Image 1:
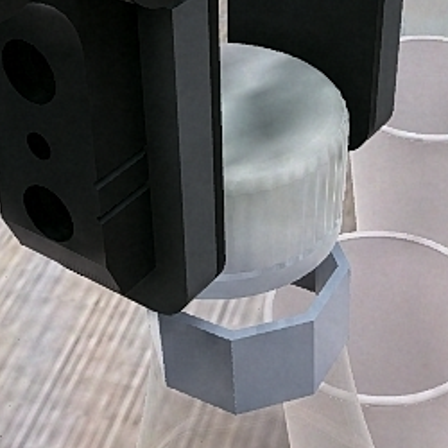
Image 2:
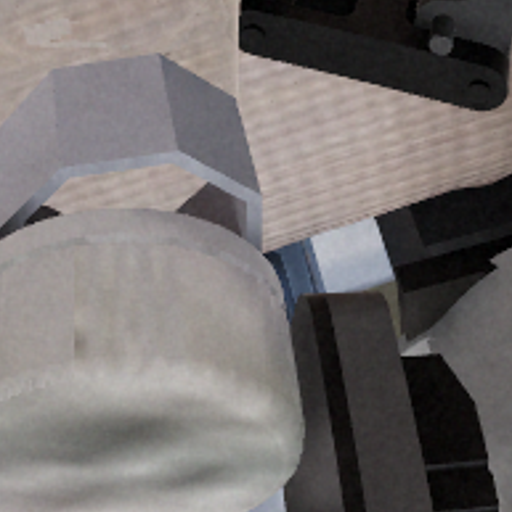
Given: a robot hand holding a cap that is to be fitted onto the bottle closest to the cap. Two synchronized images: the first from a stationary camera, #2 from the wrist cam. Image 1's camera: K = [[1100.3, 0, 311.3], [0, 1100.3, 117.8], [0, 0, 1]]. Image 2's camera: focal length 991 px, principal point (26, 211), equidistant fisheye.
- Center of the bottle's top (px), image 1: (244, 260)
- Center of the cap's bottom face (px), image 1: (217, 215)
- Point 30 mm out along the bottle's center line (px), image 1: (233, 60)
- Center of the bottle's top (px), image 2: (133, 251)
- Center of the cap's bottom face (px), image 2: (119, 317)
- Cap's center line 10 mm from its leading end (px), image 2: (121, 407)
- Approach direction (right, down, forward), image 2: [-0.03, -0.74, 0.67]
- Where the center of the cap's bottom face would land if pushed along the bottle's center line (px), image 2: (115, 286)
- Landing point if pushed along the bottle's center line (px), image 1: (219, 237)
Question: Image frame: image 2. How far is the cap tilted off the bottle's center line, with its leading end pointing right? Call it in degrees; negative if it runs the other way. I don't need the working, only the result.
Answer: 3.9
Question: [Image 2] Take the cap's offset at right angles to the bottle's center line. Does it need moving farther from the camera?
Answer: No.
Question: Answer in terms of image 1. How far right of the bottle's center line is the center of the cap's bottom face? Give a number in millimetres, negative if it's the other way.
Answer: -3
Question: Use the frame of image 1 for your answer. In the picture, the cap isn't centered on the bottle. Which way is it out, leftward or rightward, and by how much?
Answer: Leftward, 3 mm
